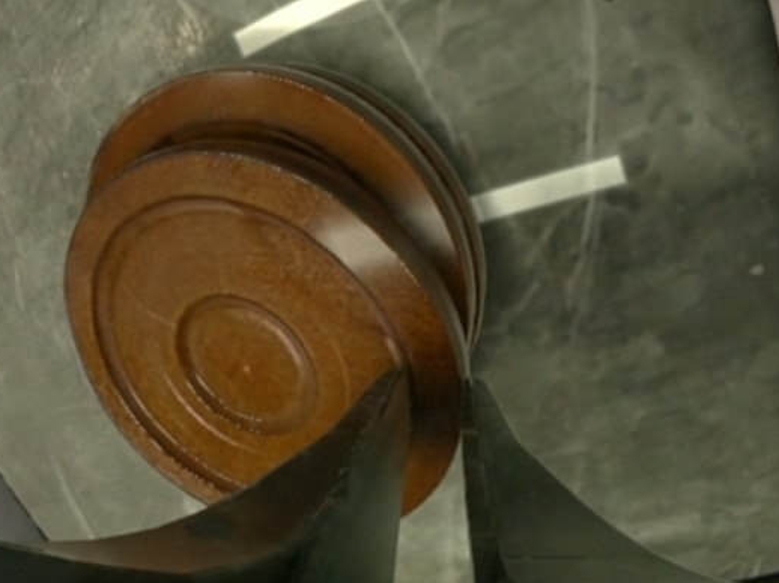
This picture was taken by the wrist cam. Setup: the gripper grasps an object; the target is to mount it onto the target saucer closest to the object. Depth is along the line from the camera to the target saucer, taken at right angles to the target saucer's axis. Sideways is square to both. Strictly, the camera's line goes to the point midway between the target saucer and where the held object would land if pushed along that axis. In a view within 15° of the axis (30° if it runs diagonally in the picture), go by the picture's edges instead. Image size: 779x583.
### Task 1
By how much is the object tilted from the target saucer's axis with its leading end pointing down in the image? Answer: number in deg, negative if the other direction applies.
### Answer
0
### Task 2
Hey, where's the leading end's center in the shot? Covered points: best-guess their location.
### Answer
(256, 351)
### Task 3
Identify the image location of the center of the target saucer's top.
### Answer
(247, 296)
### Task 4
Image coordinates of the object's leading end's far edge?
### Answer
(168, 440)
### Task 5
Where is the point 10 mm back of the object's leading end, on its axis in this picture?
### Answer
(238, 372)
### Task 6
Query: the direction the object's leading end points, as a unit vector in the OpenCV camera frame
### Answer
[0.20, -0.42, 0.89]
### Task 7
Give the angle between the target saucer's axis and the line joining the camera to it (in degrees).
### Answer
40 degrees
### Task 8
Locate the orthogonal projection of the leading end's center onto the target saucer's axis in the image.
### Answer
(242, 300)
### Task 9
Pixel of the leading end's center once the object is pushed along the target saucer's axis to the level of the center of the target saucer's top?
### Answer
(260, 346)
